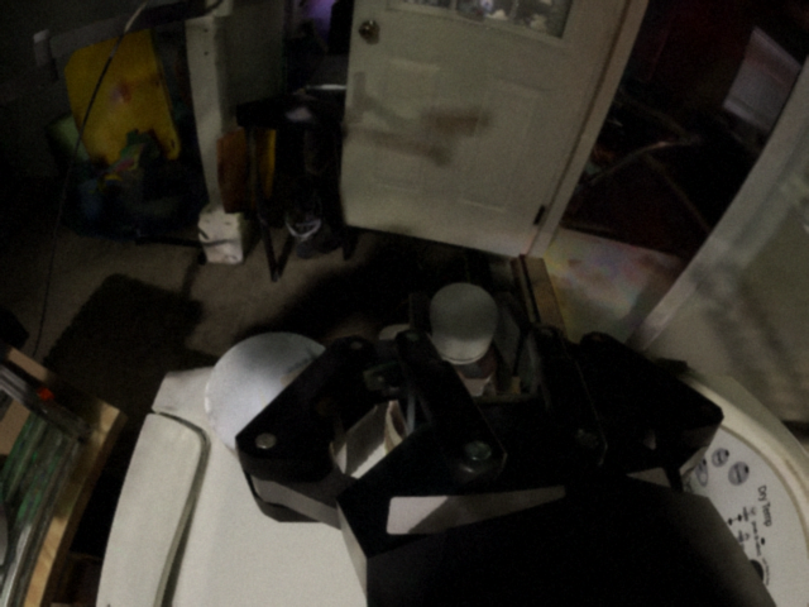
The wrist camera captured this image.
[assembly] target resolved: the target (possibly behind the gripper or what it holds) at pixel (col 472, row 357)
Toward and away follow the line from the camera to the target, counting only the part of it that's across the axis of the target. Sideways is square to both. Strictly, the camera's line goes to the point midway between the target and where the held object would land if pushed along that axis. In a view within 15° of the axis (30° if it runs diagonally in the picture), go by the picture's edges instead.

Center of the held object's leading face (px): [458, 333]
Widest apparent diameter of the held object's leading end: 66 px
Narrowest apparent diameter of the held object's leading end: 58 px
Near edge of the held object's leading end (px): [445, 361]
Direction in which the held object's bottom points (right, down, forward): [-0.04, 0.54, 0.84]
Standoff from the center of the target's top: 9.9 mm
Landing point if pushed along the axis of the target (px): [453, 345]
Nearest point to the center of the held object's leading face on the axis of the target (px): [478, 345]
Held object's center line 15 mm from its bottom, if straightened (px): [466, 313]
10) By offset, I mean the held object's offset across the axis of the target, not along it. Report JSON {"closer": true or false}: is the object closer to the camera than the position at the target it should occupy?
{"closer": false}
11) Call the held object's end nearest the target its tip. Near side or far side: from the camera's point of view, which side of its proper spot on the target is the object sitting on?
Far side
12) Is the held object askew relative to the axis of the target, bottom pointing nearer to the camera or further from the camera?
Further
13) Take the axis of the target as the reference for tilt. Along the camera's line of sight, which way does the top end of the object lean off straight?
Toward the camera
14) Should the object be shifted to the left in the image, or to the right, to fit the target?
It should be shifted to the right.
